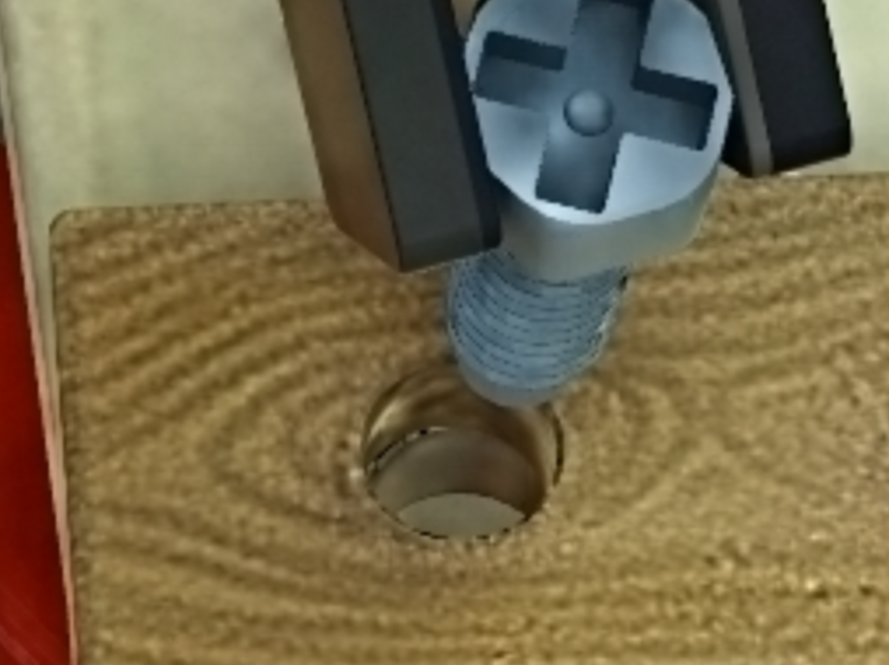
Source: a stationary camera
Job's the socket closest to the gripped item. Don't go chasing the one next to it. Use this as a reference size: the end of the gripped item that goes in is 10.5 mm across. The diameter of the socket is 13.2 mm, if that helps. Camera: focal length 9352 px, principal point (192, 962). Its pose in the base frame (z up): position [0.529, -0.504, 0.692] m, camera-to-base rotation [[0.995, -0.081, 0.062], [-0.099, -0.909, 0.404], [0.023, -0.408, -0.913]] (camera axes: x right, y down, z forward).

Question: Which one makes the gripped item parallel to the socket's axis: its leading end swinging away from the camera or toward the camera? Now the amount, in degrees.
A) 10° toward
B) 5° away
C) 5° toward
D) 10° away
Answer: A
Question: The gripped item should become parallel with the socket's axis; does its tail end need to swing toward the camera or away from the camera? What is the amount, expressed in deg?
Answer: 10° away
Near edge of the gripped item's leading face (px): (509, 410)
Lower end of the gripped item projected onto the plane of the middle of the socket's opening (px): (512, 383)
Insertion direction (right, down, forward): [-0.02, 0.41, 0.91]
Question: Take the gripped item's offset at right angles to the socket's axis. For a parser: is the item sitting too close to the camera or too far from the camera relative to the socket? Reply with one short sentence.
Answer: It is too far from the camera.
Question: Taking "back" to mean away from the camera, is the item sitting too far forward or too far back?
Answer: too far back
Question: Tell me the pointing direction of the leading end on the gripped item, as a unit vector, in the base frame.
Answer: [-0.02, 0.17, -0.98]
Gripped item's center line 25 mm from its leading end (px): (552, 231)
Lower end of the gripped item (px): (516, 351)
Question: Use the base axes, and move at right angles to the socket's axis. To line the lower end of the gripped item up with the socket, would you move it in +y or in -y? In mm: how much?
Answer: 4 mm -y
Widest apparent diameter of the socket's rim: 197 px
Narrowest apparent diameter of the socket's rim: 173 px
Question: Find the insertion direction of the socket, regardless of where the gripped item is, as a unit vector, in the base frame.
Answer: [0.00, 0.00, -1.00]
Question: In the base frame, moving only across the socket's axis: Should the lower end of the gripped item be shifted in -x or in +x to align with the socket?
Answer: -x
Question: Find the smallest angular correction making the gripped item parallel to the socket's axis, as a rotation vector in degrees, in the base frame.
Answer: [-10, -1, 0]
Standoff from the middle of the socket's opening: 5 mm
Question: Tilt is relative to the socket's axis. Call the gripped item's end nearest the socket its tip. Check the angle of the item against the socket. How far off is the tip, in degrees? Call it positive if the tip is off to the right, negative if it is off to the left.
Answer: -3°
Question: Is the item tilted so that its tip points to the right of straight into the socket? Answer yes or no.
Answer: no
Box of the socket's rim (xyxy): [361, 360, 556, 534]
